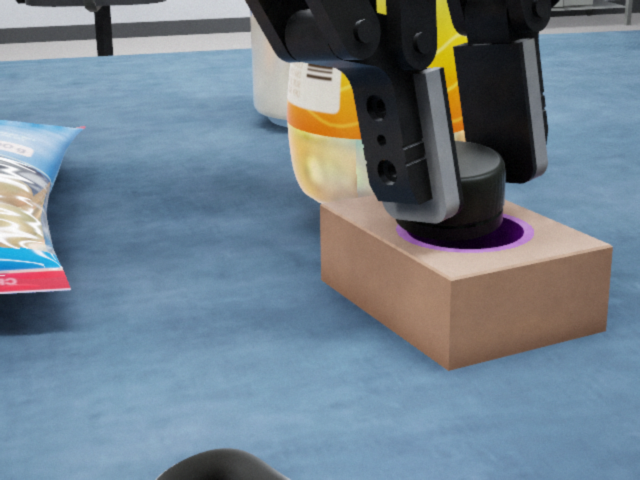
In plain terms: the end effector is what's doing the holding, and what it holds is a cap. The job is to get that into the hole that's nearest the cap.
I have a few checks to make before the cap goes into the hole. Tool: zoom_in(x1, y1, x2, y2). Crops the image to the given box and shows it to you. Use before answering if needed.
zoom_in(320, 90, 580, 350)
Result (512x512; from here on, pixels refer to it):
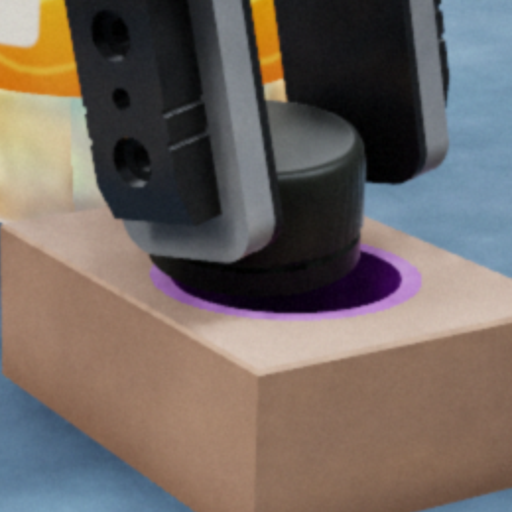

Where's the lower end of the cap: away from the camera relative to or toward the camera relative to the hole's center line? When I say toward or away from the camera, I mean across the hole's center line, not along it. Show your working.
Lower end at x=253, y=250, hole at x=285, y=274
Gap along the axis ≈ 2.1 mm
Pushed straight in, it lands at x=252, y=265
Its miss has a component of 8.3 px away from the camera
Scale that way ≈ 2.32 px/mm
Offset = 8.3 / 2.32 = 3.6 mm
=> Away

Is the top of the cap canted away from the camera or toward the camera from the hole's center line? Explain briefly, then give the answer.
If it were straight, the cap would be seen about 72° from end-on
It's seen about 64° from end-on
Its top leans 72 - 64 = 8° toward the camera, so its lower end points away from the camera
=> Toward

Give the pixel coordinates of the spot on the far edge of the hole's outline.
x=285, y=239

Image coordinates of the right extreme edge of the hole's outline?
x=401, y=277

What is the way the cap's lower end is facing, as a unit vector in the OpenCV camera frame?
[0.04, 0.89, 0.45]

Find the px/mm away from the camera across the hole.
2.3
